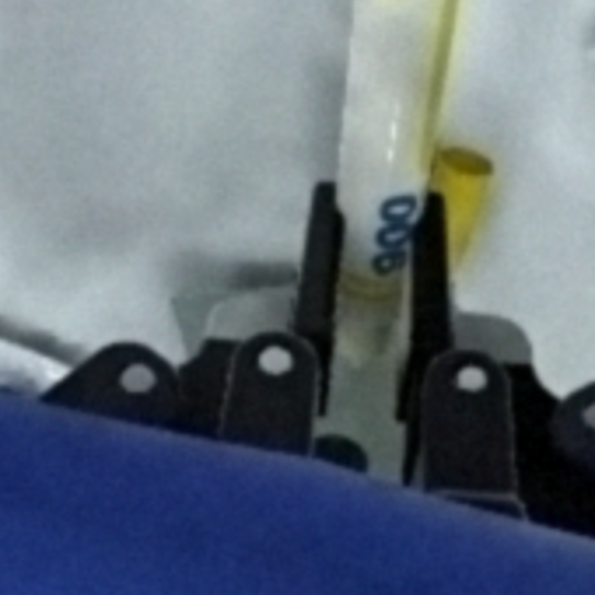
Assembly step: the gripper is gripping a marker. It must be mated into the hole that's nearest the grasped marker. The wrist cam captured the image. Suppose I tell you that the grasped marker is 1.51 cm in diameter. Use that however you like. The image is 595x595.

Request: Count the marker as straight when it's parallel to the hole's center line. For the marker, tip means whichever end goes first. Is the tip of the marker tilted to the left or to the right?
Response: The tip is tilted to the right.
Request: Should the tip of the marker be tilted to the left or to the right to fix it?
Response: The tip should be tilted to the left.
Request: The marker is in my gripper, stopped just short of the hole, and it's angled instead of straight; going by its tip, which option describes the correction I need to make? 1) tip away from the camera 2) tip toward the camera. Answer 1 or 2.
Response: 2
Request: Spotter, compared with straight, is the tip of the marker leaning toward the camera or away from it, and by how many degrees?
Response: Away from the camera, 6°
